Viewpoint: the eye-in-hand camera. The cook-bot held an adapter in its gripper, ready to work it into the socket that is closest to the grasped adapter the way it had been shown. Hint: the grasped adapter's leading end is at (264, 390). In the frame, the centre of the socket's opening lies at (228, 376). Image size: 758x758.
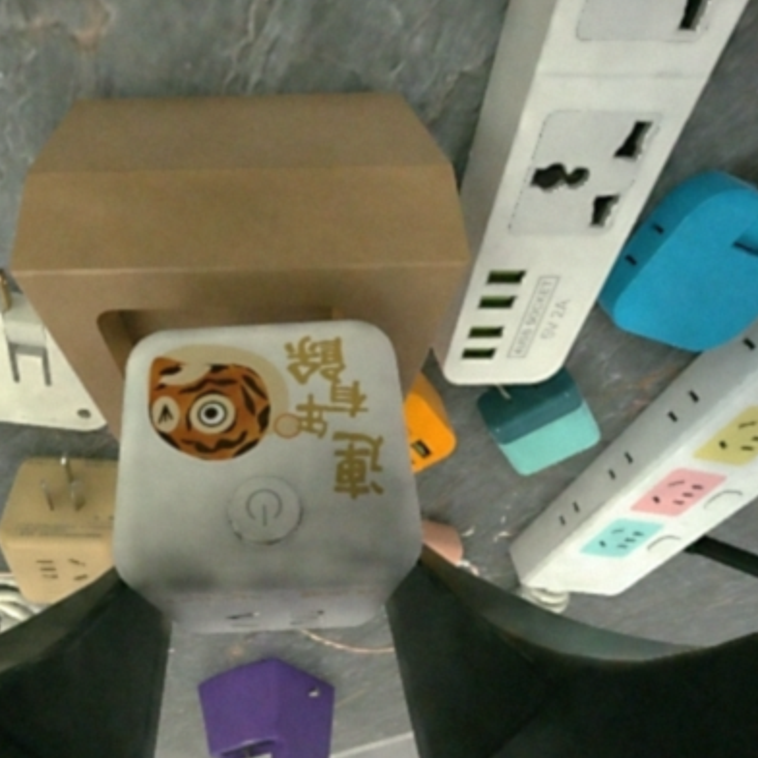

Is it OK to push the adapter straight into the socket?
Not yet. Tilt the adapter's back end 3° farther from the camera, pivoting on its leading end. Move the adapter 9.9 mm left and 15.3 mm farther from the camera. Then guide it straight in.

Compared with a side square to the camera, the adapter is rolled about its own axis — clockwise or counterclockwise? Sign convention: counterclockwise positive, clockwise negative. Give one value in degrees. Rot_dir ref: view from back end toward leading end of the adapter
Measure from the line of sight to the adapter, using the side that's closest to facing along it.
2
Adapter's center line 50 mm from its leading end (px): (272, 579)
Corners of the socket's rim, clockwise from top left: (89, 310), (347, 304), (324, 422), (146, 427)
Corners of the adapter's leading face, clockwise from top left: (145, 325), (371, 313), (348, 435), (190, 443)
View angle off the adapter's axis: 57°
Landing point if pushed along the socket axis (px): (263, 346)
